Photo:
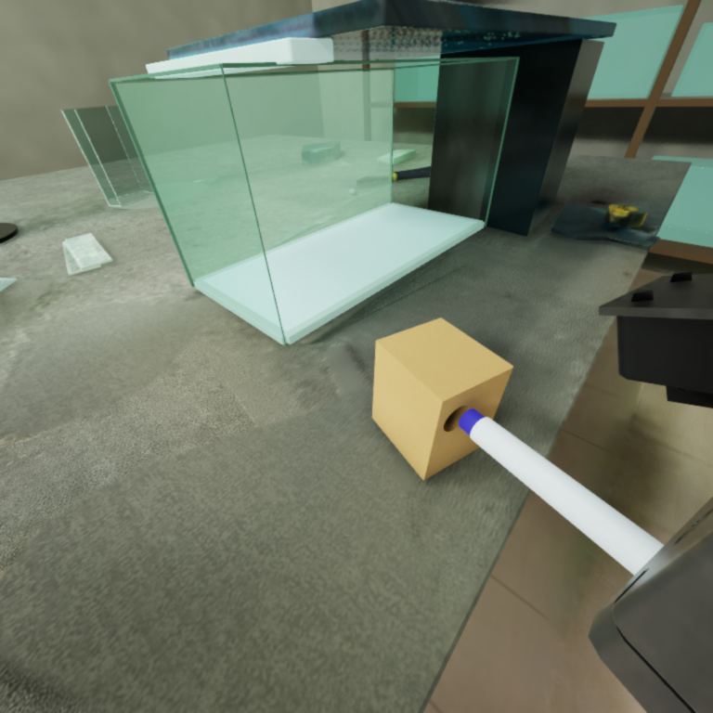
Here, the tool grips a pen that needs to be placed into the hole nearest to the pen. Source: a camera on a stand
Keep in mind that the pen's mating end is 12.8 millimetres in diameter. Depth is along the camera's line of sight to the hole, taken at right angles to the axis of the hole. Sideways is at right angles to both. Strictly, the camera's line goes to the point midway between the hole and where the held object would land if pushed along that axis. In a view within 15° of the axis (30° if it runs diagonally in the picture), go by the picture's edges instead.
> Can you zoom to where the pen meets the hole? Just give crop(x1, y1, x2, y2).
crop(400, 340, 560, 500)
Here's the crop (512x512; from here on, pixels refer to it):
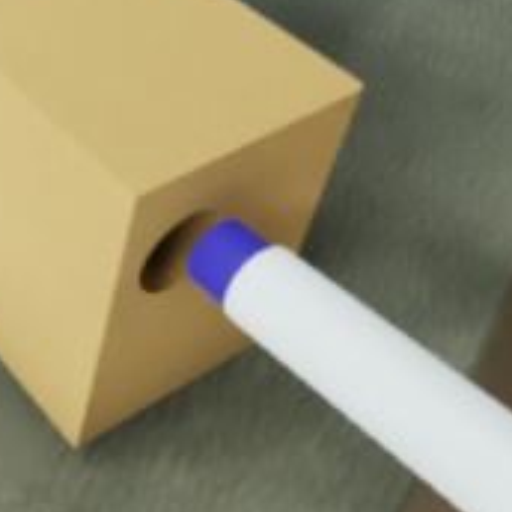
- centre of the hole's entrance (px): [181, 251]
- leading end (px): [214, 249]
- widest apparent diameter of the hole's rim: 110 px
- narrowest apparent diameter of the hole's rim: 46 px
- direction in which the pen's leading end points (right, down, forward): [-0.49, -0.45, 0.75]
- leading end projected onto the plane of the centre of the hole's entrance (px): [197, 234]

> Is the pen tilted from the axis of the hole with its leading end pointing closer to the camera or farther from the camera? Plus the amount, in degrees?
6 deg farther

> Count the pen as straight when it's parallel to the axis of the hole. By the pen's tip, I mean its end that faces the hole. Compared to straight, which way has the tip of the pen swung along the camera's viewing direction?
Away from the camera

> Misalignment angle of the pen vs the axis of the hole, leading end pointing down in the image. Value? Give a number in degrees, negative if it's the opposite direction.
+4

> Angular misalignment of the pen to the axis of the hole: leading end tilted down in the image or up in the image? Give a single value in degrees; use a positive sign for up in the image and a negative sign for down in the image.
-4
